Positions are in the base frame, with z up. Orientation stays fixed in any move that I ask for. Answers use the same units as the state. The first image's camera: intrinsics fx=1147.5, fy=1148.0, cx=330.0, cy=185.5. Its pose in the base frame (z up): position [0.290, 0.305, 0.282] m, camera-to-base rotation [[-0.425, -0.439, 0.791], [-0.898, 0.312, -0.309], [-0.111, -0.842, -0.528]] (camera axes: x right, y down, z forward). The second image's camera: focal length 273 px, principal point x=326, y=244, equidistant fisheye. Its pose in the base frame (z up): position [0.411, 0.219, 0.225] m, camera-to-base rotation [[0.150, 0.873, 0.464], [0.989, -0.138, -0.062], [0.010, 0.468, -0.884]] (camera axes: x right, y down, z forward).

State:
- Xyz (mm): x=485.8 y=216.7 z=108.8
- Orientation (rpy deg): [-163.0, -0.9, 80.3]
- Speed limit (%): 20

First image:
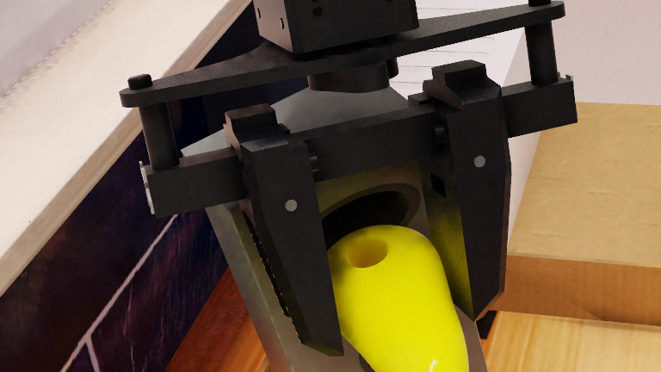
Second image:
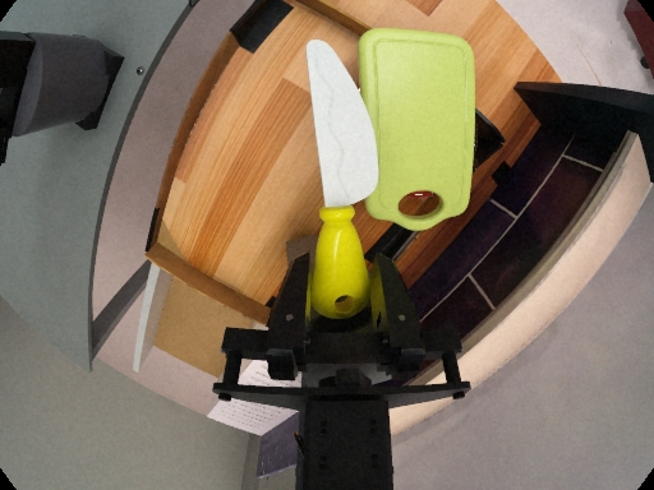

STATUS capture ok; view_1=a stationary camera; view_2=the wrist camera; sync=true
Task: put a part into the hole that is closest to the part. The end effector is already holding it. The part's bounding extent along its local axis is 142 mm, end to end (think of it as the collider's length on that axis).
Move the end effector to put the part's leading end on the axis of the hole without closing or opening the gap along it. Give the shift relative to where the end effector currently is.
x=0.0 y=-0.3 z=1.7
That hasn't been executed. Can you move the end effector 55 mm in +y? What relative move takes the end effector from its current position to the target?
x=0.0 y=55.0 z=0.0
